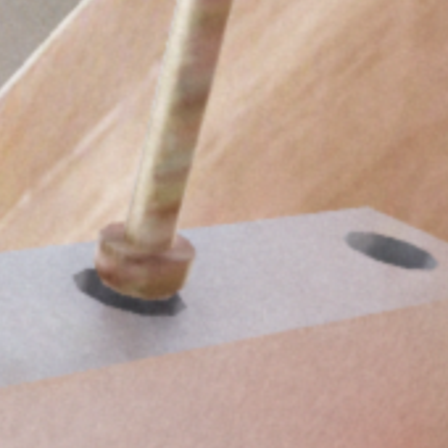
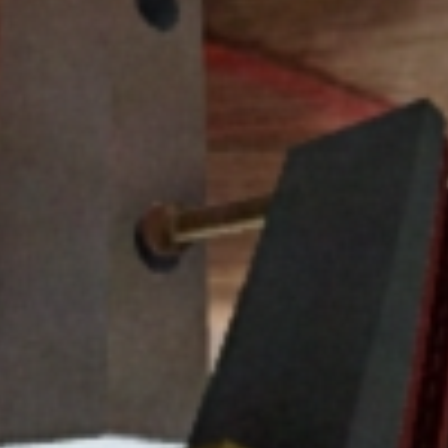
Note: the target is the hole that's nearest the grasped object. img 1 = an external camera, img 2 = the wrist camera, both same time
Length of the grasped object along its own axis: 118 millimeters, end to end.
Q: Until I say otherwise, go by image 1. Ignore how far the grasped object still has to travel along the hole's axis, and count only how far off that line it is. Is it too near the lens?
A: No

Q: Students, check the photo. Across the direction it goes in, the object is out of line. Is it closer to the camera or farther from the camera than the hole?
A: Farther

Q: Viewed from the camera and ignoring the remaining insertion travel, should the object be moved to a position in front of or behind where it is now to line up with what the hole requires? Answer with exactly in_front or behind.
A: in_front

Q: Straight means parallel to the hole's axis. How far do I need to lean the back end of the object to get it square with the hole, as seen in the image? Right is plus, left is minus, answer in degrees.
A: 2°

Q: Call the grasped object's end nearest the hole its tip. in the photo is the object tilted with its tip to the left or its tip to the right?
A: right

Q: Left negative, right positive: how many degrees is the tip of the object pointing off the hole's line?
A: 2°

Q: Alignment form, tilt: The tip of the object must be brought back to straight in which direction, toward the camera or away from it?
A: The tip must be brought back 4° toward the camera.

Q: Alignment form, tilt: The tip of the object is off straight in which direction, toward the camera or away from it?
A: The tip is off straight by 4° away from the camera.

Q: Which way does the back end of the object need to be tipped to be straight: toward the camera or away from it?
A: The back end needs to be tipped away from the camera.
